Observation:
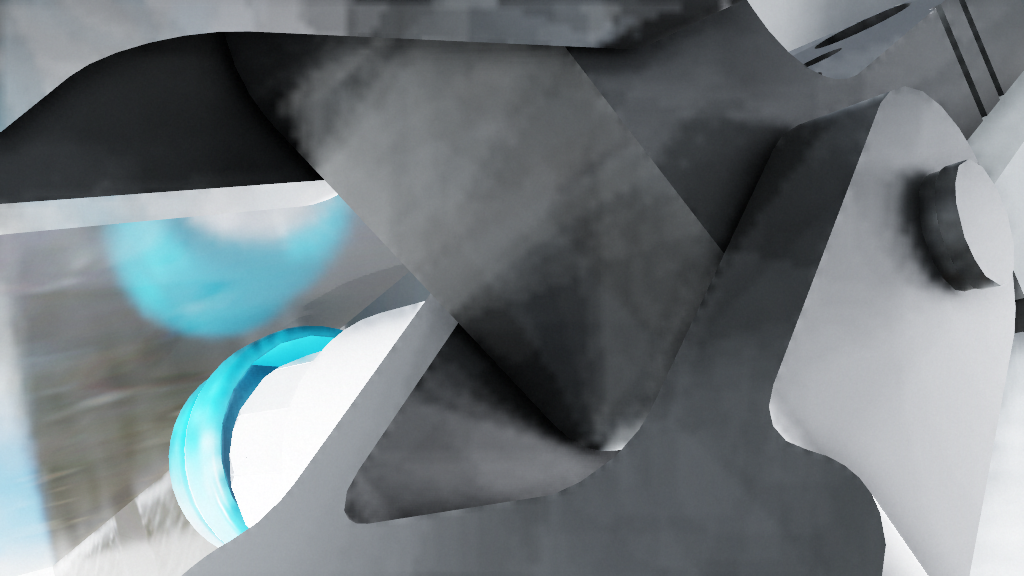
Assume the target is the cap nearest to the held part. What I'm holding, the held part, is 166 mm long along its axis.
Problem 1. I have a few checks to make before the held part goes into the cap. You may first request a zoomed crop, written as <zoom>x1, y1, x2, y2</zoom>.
<zoom>120, 136, 560, 576</zoom>
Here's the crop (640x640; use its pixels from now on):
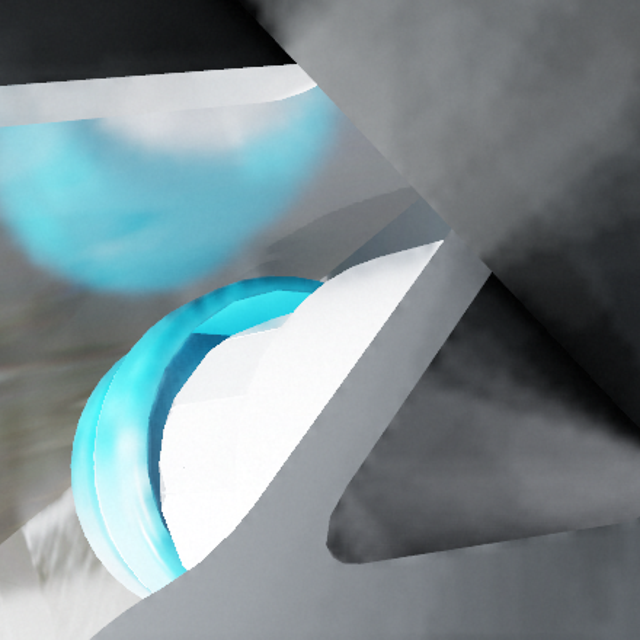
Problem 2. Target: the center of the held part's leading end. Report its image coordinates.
(303, 470)
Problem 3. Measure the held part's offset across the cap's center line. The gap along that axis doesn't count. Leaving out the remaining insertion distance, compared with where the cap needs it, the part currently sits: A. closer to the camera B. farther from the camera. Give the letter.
A
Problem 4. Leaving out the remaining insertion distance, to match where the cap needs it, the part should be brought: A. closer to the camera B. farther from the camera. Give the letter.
B
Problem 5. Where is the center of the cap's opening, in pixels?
(300, 449)
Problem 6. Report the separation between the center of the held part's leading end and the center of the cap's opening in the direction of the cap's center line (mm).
2
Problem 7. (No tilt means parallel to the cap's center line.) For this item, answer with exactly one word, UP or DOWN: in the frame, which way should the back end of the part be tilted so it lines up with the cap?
UP
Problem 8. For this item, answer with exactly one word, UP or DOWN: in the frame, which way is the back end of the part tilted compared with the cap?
DOWN
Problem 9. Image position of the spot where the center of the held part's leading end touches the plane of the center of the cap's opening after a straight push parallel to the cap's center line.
(293, 472)
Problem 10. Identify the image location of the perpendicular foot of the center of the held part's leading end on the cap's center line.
(311, 446)
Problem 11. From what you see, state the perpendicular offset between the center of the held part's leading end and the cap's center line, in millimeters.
3
